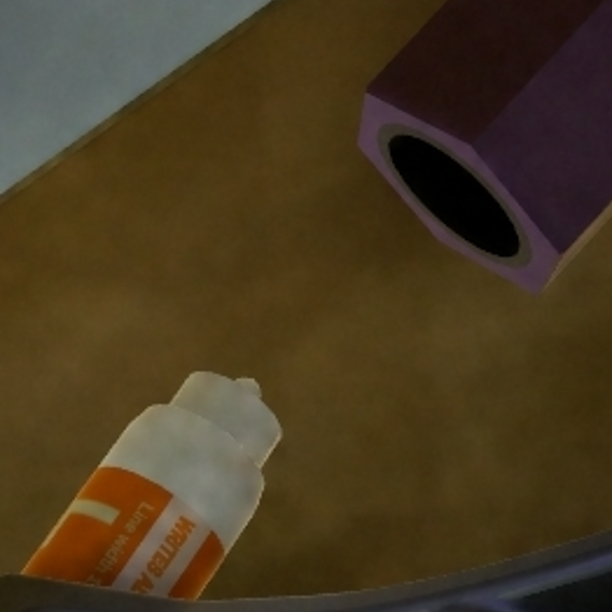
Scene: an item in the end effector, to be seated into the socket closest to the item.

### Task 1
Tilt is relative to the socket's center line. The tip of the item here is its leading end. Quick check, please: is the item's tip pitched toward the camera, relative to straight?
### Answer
No

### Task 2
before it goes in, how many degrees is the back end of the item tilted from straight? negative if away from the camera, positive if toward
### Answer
+16°

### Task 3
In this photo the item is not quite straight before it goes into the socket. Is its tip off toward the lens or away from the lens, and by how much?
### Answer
Away from the lens, 16°

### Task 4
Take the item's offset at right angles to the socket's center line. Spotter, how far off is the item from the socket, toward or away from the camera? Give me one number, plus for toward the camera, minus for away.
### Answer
+11 mm

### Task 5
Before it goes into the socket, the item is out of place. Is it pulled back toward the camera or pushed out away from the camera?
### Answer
Pulled back

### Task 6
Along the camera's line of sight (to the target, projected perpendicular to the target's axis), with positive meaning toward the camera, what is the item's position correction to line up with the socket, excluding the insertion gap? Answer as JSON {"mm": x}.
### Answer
{"mm": -11}

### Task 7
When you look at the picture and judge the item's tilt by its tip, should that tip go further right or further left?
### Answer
The tip should go further right.
